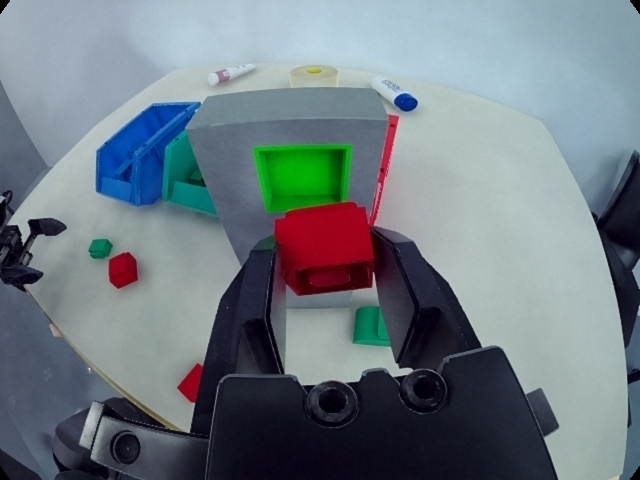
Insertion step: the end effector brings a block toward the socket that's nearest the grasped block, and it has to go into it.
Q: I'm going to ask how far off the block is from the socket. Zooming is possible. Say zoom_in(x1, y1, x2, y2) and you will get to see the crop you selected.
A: zoom_in(240, 80, 500, 340)
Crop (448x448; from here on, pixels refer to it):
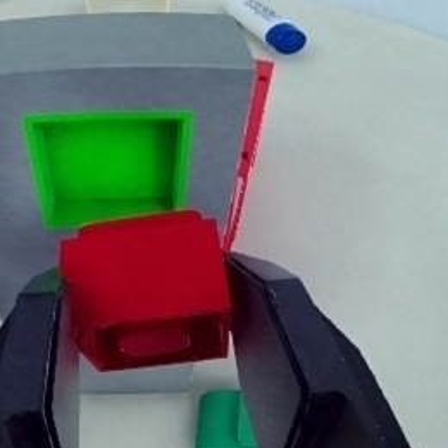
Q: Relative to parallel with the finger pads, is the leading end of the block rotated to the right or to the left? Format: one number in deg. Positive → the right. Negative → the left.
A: 0
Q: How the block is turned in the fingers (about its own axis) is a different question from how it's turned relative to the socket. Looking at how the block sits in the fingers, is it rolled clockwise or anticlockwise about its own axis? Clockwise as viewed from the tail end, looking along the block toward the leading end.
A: anticlockwise
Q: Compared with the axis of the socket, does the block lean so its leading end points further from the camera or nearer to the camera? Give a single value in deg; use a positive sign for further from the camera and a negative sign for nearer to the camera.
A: -9
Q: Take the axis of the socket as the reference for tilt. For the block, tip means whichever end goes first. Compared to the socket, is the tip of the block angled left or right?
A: Left.
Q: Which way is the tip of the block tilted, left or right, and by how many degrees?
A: Left, 3 degrees
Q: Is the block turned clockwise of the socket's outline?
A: No.
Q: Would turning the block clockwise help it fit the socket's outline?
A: Yes.
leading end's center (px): (146, 247)
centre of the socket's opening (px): (110, 175)
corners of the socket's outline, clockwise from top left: (31, 122), (183, 118), (175, 221), (51, 223)
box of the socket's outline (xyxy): [31, 118, 183, 223]
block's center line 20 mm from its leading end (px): (153, 330)
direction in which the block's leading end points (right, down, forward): [-0.06, -0.89, 0.46]
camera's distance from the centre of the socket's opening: 12.3 cm
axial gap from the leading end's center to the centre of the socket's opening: 25.3 mm
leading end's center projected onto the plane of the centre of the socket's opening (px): (142, 172)
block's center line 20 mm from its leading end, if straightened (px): (149, 324)
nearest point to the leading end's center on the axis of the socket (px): (108, 250)
